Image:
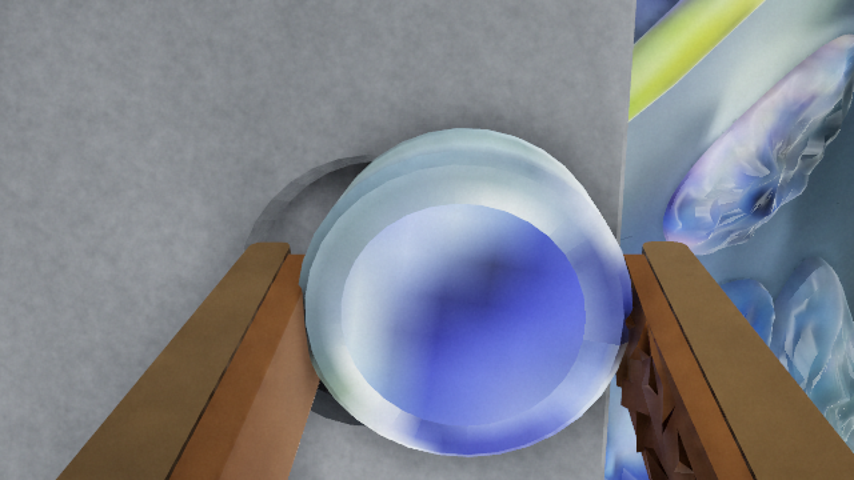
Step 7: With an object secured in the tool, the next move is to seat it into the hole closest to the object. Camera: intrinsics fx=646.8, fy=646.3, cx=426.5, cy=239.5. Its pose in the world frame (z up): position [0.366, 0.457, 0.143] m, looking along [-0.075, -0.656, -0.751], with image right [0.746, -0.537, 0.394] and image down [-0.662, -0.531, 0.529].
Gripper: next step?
Tilt the object's back end 17 deg toward the top of the picture, pivoting on its leading end. Shift the object 1.1 cm to the left and 0.3 cm toward the bottom of the picture. Then guide it straight in.
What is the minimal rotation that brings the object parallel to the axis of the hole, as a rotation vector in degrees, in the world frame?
[-12, 8, -8]
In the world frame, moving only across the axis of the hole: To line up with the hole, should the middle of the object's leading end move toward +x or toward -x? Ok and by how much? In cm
1.1 cm -x
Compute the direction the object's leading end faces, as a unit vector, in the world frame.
[0.19, -0.49, -0.85]
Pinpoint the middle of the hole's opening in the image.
(370, 291)
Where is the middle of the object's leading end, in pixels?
(464, 268)
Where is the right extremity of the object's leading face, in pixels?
(606, 269)
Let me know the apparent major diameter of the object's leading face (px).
280
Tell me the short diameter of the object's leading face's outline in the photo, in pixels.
260
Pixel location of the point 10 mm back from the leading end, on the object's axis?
(462, 305)
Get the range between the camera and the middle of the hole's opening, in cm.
7.8 cm
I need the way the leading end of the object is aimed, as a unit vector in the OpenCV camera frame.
[0.07, -0.32, 0.94]
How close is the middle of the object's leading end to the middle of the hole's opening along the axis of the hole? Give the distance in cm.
Can't tell exactly when looking along the axis: about 0 to 1 cm. A look from the side would help.
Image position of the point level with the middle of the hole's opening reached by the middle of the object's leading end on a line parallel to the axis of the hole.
(464, 264)
